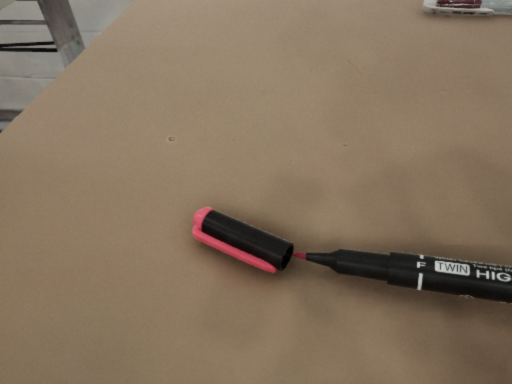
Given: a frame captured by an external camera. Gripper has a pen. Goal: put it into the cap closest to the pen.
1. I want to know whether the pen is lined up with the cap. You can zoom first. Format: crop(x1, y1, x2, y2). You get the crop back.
crop(280, 230, 390, 340)
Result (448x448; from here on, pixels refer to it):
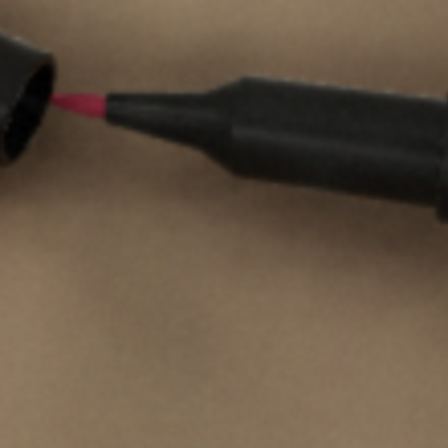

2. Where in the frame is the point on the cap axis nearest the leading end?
(46, 118)

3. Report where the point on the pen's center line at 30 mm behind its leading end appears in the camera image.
(427, 152)

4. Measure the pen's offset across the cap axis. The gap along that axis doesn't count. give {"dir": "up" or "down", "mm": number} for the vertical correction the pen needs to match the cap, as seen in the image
{"dir": "down", "mm": 1.6}

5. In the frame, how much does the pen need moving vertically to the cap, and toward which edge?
1.6 mm, toward the bottom edge

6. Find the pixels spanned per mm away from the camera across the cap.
3.3

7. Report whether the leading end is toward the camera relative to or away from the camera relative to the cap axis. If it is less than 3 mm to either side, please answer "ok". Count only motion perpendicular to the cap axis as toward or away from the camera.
ok

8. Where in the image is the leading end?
(49, 99)

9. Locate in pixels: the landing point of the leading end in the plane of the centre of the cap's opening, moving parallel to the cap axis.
(31, 91)

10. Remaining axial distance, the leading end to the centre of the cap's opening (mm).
1.7 mm

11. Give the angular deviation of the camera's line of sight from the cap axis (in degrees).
74°

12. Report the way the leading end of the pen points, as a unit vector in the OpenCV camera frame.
[-0.93, -0.08, 0.36]
